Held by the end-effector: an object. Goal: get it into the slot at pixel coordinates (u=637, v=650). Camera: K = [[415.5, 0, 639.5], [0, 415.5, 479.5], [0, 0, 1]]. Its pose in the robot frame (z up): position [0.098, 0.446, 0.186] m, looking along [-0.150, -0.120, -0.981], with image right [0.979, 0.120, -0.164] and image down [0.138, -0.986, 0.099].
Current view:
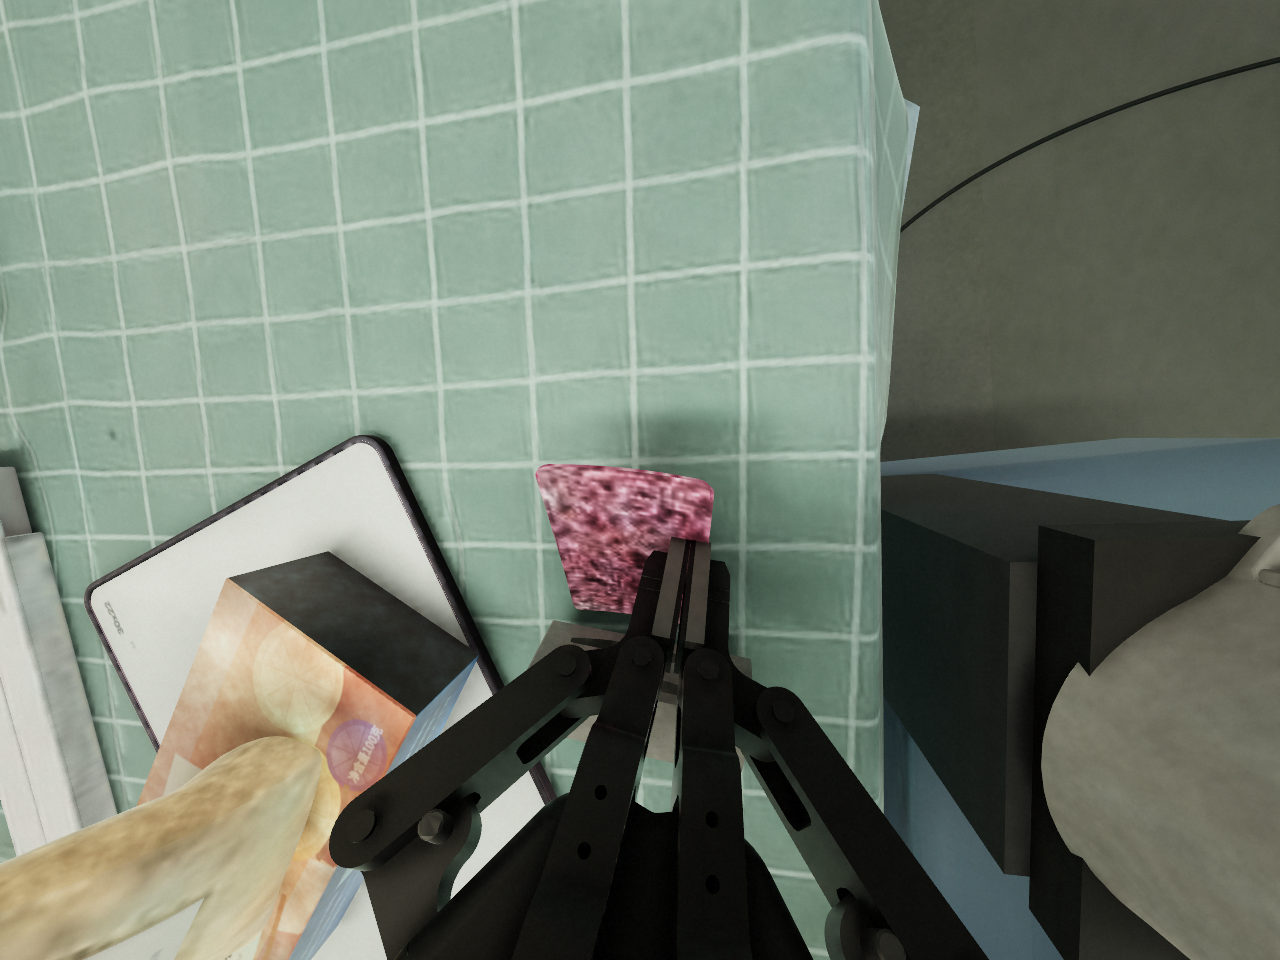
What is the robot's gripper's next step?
Swing the object's back end 5° to the right and 18° away from the viewer, pivoting on its leading end. Move the object 2 mm to the right and 13 mm toward the viewer. Then guide it straight in.

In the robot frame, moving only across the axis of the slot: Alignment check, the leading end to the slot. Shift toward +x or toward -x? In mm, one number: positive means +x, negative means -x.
+4

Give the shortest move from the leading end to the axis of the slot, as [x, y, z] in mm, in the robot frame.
[3.7, -4.1, 11.9]

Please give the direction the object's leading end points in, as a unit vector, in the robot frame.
[0.04, -0.79, -0.61]

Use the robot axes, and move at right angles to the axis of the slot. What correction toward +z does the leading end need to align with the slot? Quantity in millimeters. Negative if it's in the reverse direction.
+12
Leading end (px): [636, 616]
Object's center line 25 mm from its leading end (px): [632, 584]
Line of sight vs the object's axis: 29°
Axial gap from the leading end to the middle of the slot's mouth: 6 mm
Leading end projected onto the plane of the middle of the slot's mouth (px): [635, 626]
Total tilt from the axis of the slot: 19°
